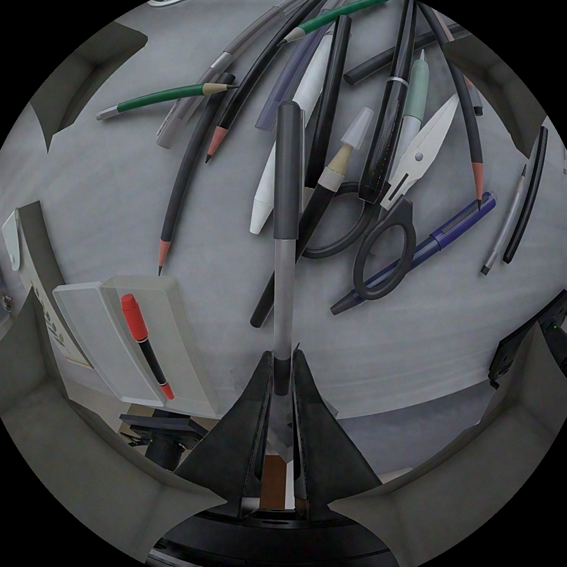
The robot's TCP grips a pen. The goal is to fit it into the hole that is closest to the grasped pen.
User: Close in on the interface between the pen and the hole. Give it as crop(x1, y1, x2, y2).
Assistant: crop(230, 330, 350, 450)
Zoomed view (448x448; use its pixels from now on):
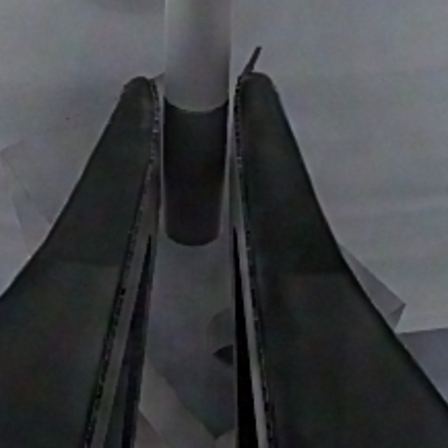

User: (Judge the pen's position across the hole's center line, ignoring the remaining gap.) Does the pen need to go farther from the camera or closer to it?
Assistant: Closer to the camera, by 8 mm.

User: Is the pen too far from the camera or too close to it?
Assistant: Too far from the camera, by 8 mm.

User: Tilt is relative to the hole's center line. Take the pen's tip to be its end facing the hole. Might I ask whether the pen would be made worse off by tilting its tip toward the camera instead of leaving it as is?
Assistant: Yes

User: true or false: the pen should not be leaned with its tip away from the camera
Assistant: false

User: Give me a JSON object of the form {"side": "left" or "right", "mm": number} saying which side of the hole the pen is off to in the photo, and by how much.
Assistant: {"side": "left", "mm": 8}

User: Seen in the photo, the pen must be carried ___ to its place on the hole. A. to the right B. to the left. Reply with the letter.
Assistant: A

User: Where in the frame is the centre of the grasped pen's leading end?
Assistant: (192, 227)

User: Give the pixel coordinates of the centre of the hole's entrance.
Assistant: (241, 335)

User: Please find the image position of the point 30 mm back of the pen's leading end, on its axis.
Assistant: (197, 52)

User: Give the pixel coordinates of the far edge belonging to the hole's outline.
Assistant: (242, 305)

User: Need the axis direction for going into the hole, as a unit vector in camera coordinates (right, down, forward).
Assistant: [0.00, 0.87, 0.49]

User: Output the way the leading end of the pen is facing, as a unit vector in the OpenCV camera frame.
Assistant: [-0.02, 0.97, 0.25]

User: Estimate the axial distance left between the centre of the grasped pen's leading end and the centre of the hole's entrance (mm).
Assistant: 21 mm
